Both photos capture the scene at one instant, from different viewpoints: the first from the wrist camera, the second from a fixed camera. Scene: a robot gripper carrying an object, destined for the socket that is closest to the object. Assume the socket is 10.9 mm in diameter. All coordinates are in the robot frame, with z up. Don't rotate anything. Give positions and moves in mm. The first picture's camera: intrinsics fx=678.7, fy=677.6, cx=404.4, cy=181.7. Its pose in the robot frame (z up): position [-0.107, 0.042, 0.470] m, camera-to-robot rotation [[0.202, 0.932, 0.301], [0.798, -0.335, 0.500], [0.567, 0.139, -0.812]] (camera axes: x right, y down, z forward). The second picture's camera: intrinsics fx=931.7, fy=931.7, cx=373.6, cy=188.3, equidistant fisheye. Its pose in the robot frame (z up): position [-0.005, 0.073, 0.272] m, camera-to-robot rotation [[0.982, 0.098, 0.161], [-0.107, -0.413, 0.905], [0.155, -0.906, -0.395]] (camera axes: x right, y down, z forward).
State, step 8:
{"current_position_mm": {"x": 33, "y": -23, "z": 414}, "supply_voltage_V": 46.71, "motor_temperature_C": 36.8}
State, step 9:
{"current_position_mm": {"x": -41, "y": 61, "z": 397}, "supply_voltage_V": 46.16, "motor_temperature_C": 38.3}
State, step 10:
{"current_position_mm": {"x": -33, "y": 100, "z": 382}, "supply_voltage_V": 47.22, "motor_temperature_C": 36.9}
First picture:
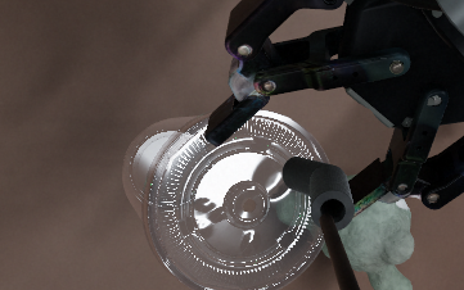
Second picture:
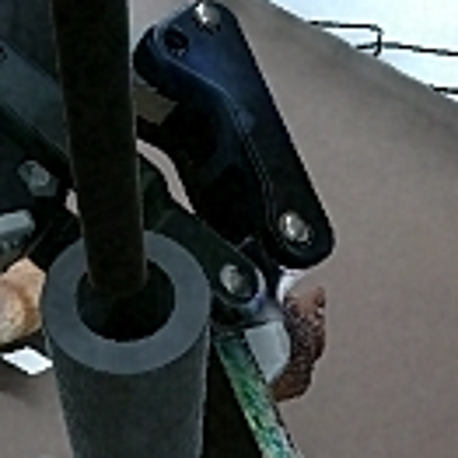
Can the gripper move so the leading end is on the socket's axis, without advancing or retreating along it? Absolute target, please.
{"x": -33, "y": 103, "z": 383}
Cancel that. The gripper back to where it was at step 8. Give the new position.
{"x": 33, "y": -23, "z": 414}
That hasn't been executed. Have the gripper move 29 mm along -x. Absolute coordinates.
{"x": -62, "y": 100, "z": 382}
